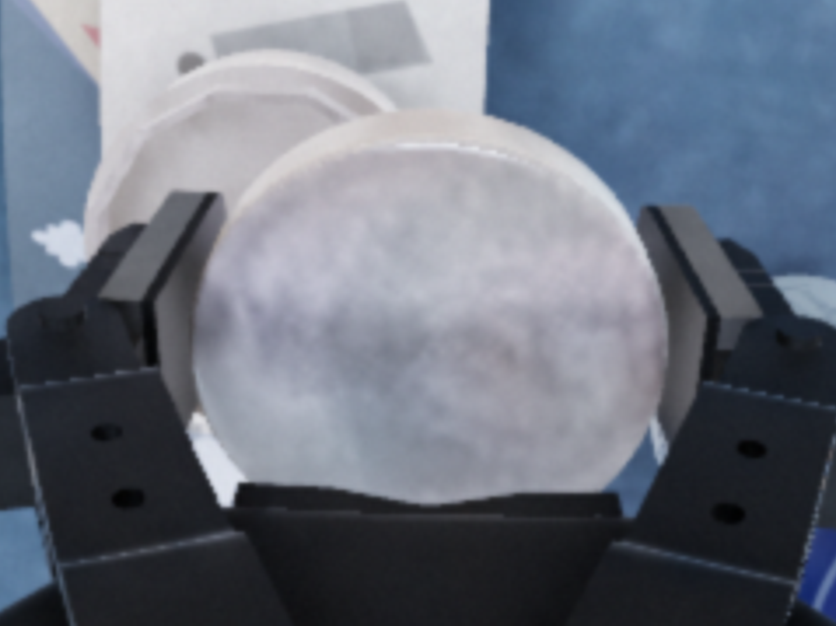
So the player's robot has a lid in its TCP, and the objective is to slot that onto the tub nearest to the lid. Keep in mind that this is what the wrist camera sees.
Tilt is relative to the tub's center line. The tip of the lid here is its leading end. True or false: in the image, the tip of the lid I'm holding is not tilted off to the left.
True
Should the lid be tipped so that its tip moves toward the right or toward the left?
Its tip should move toward the left.
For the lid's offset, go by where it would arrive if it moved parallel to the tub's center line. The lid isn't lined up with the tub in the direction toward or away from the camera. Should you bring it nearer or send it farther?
Nearer
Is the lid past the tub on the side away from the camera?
Yes
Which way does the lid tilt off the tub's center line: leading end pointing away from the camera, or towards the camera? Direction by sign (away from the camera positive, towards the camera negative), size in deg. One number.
-8.1
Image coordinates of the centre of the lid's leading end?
(428, 322)
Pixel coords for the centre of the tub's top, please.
(258, 267)
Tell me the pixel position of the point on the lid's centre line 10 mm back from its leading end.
(428, 359)
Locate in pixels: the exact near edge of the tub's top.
(257, 86)
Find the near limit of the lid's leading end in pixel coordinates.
(433, 105)
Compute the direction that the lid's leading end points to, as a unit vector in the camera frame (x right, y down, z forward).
[-0.01, -0.28, 0.96]
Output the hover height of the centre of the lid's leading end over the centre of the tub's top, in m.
0.0185
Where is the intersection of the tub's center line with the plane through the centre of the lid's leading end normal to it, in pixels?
(248, 307)
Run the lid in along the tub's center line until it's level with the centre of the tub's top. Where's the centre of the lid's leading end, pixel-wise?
(418, 280)
